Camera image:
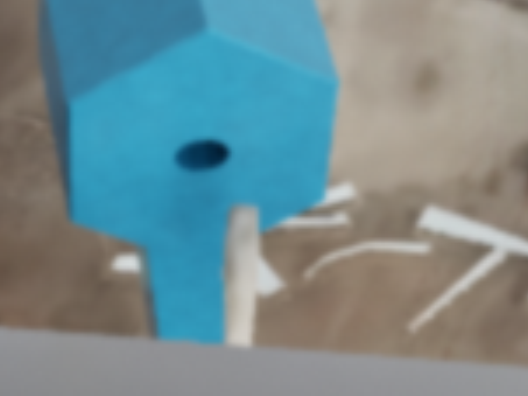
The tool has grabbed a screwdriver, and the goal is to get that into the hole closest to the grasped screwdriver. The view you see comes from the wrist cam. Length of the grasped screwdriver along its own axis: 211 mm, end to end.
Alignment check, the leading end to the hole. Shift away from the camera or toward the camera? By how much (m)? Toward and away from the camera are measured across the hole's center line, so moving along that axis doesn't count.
toward, 0.001 m

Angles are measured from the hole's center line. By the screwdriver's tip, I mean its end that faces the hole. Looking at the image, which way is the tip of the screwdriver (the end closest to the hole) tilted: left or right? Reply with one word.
right

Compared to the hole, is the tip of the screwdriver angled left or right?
Right.
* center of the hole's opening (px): (201, 155)
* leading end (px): (243, 206)
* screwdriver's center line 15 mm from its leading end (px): (240, 291)
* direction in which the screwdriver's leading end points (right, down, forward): [0.03, -0.85, 0.52]
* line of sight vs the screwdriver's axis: 45.9°
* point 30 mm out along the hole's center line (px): (240, 318)
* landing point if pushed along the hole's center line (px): (231, 156)
